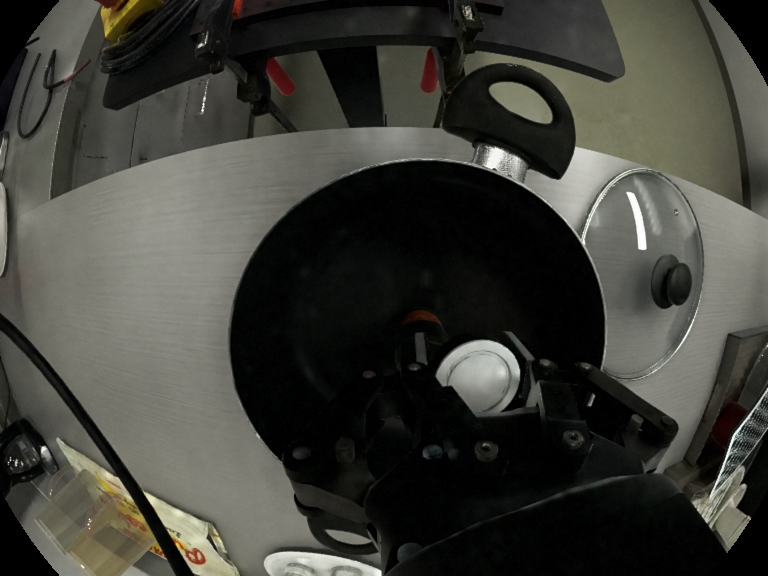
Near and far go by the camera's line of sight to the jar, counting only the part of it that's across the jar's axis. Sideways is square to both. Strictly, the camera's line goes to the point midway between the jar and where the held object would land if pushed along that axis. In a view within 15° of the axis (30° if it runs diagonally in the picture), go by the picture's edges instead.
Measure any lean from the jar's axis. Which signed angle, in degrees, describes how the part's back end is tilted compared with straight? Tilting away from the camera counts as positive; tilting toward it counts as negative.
-3.1°

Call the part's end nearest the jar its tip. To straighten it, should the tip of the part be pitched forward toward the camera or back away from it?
The tip should be pitched forward toward the camera.

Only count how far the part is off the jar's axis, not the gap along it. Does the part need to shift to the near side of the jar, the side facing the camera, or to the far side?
far

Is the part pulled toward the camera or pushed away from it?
pulled

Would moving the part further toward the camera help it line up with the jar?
No

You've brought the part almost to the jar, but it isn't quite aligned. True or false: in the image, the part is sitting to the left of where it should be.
False

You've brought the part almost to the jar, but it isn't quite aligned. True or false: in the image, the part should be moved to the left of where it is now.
True

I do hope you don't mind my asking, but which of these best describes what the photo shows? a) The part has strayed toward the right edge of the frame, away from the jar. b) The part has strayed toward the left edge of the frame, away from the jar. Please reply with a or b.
a
